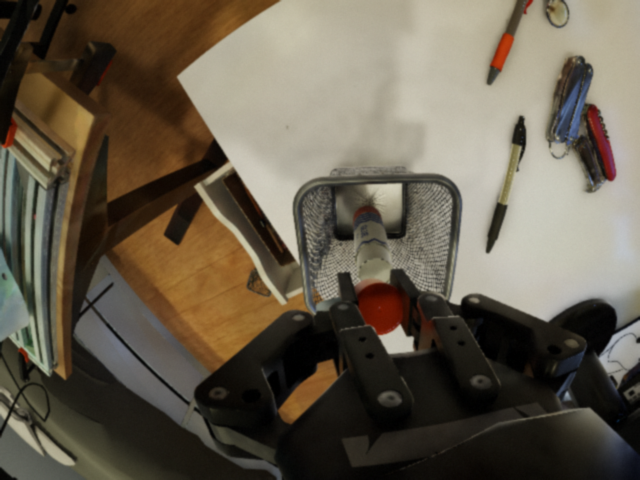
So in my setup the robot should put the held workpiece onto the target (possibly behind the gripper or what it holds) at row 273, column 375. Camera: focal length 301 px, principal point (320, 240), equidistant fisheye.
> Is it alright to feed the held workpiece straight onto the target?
No. Tilt the held workpiece's back end 10° left and 27° farther from the camera, pivoting on its leading end. Move the held workpiece 5 mm right. Then guide it straight on.
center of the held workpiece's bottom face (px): (371, 301)
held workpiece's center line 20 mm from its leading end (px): (378, 308)
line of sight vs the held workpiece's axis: 14°
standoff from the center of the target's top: 30 mm
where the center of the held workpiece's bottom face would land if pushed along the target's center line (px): (368, 274)
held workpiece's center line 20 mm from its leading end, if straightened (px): (373, 325)
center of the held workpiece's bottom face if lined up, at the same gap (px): (379, 301)
